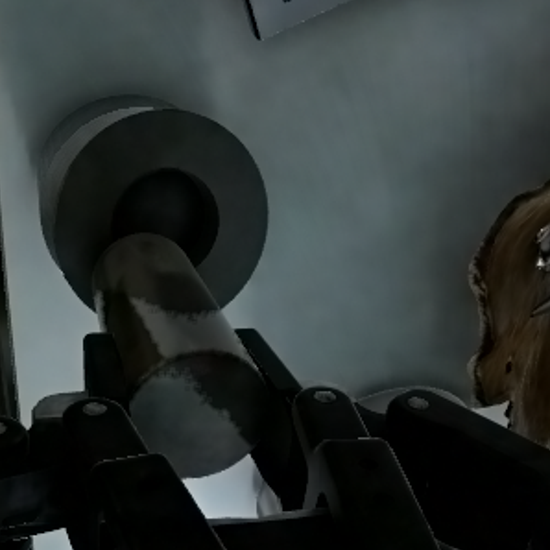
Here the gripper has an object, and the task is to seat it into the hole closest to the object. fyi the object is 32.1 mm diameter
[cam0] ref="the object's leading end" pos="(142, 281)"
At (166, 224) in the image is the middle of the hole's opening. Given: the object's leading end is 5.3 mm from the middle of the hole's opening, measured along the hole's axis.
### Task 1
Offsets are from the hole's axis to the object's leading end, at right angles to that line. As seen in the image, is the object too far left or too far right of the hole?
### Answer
Too far left
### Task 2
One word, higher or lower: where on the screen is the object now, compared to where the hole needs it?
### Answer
lower
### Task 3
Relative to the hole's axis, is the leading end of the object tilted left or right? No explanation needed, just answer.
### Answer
Right
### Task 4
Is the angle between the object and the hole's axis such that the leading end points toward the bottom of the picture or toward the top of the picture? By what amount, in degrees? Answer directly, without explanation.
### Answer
Up, 5 deg
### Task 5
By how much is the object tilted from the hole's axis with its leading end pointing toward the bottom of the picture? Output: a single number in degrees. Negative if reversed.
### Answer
-5
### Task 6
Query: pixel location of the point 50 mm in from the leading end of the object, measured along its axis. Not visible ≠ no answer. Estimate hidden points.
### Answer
(170, 352)
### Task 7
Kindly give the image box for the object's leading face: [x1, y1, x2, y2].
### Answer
[91, 232, 191, 327]
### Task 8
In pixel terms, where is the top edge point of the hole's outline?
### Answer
(168, 167)
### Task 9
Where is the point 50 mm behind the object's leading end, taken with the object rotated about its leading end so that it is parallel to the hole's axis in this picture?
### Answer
(196, 333)
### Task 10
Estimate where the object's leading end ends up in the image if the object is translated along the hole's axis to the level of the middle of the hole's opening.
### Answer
(137, 276)
